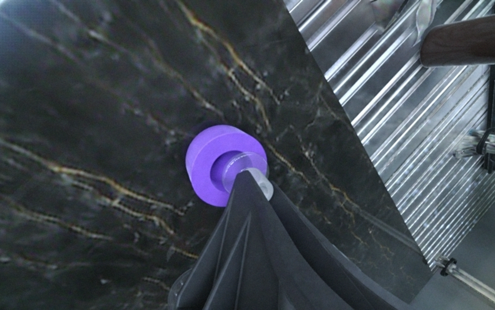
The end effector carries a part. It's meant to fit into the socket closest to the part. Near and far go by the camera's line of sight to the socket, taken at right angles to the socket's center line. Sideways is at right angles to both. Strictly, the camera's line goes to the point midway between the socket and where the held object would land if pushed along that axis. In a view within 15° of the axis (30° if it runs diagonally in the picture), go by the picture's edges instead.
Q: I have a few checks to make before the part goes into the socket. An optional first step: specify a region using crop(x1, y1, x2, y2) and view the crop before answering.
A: crop(190, 100, 300, 210)
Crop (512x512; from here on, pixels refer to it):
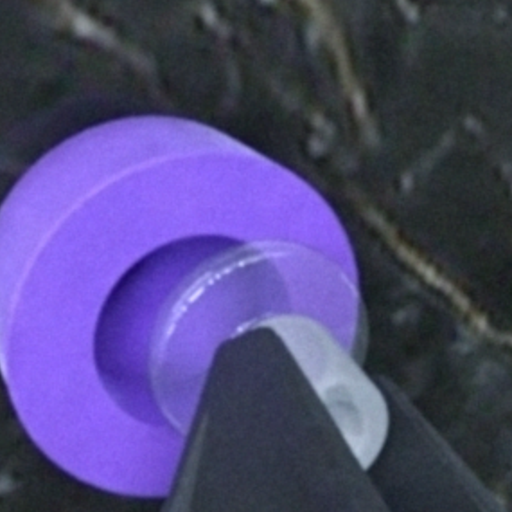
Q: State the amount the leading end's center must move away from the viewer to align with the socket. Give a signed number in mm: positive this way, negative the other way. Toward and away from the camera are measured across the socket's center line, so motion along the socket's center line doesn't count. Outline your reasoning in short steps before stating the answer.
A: Leading end at (254, 342), socket at (196, 334)
Gap along the axis ≈ 16.7 mm
Pushed straight in, it lands at (218, 305)
Its miss has a component of 6.8 px toward the viewer
Scale that way ≈ 4.66 px/mm
Offset = 6.8 / 4.66 = 1.5 mm
Answer: 1.5
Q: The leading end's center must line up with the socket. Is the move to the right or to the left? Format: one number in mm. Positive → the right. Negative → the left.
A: -6.5
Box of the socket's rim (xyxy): [93, 234, 291, 428]
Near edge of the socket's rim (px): (132, 264)
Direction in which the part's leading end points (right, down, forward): [-0.36, -0.35, 0.86]
